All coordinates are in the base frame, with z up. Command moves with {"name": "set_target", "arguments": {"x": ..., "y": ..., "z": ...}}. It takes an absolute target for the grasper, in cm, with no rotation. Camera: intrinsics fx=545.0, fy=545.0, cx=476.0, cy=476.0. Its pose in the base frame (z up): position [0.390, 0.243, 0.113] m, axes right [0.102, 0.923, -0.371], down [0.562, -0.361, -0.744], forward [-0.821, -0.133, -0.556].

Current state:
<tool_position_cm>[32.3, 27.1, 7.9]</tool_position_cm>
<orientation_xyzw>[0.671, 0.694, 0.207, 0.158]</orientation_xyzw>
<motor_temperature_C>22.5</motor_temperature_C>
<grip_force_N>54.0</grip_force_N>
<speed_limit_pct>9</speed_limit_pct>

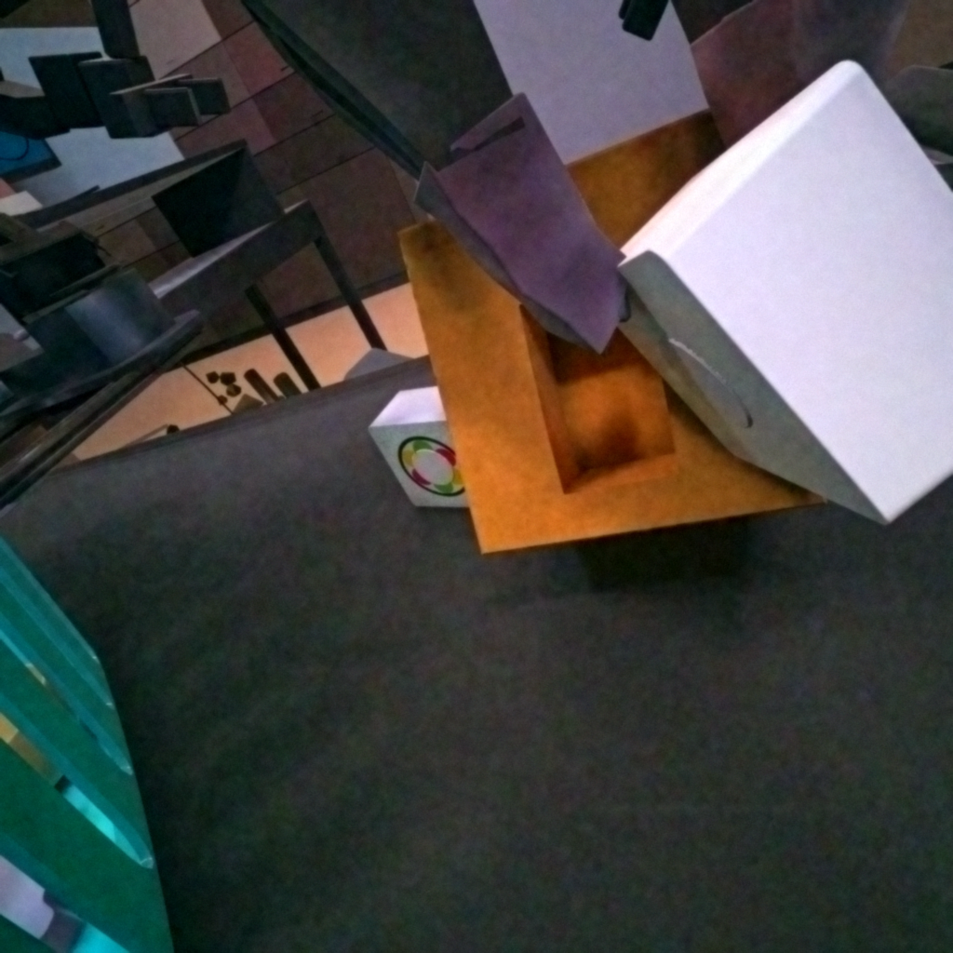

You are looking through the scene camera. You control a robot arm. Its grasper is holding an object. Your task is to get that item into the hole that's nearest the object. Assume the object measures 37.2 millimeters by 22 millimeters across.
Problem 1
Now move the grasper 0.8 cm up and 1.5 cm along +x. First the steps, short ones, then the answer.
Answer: Now at [32.3, 27.1, 7.9]
Move by [1.5, 0.0, 0.8]
x: 32.3 + 1.5 = 33.8
y: 27.1 + 0.0 = 27.1
z: 7.9 + 0.8 = 8.7
Answer: {"name": "set_target", "arguments": {"x": 33.8, "y": 27.1, "z": 8.7}}
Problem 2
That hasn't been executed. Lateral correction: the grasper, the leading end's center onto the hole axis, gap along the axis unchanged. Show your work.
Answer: Now at [32.3, 27.1, 7.9]
Move by [-0.3, -2.0, -0.5]
x: 32.3 - 0.3 = 32.0
y: 27.1 - 2.0 = 25.1
z: 7.9 - 0.5 = 7.4
Answer: {"name": "set_target", "arguments": {"x": 32.0, "y": 25.1, "z": 7.4}}
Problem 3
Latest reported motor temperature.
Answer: 22.5 C
